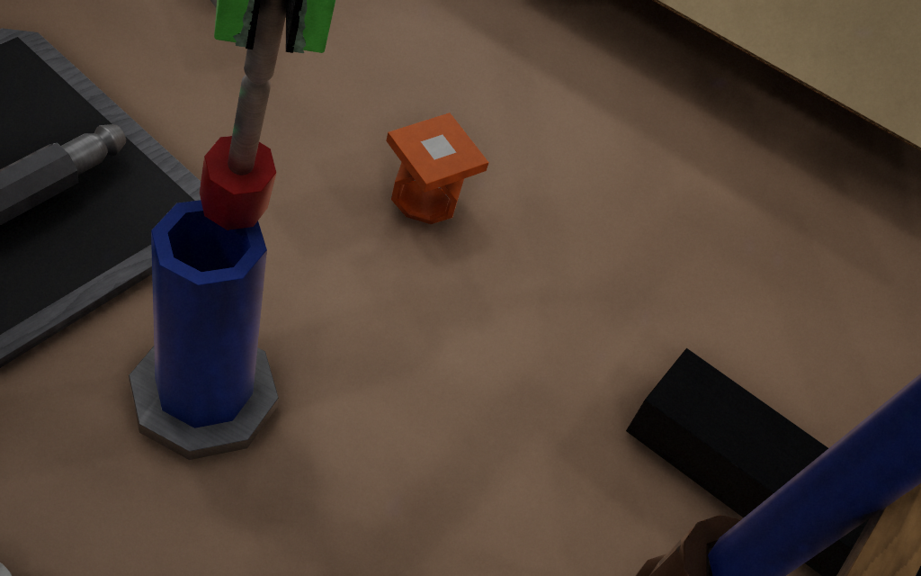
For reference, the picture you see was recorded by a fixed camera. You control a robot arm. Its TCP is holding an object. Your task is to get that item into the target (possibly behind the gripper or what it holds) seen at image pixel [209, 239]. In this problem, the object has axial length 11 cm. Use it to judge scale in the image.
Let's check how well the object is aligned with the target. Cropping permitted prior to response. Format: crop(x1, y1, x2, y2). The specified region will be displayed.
crop(60, 0, 370, 310)
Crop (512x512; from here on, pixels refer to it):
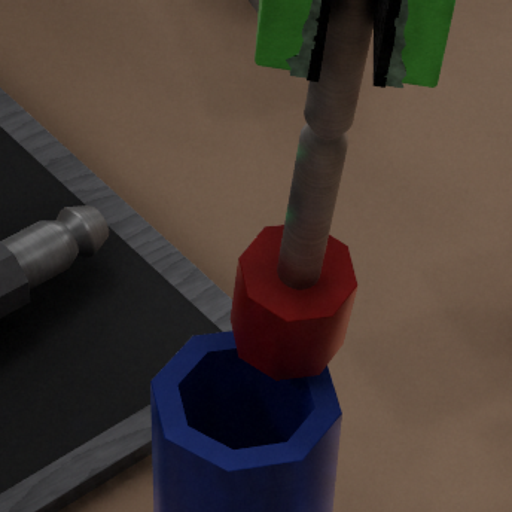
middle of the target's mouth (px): (246, 396)
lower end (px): (286, 332)
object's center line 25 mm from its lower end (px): (301, 258)
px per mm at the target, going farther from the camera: 4.6
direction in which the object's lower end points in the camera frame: [-0.26, 0.41, 0.87]
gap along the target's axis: 5.0 mm
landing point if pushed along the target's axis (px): (285, 351)

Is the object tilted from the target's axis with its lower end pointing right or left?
left

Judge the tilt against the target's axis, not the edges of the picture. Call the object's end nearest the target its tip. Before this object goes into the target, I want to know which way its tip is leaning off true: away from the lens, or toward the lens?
Away from the lens

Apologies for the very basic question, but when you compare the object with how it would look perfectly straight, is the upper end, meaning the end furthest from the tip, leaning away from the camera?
No

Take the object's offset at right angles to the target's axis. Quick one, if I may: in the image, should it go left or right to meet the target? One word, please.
left

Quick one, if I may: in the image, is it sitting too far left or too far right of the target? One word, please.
right

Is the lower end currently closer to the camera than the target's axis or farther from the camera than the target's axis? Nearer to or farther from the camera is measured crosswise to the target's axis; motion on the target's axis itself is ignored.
farther

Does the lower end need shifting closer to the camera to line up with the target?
yes
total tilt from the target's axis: 12.6 deg
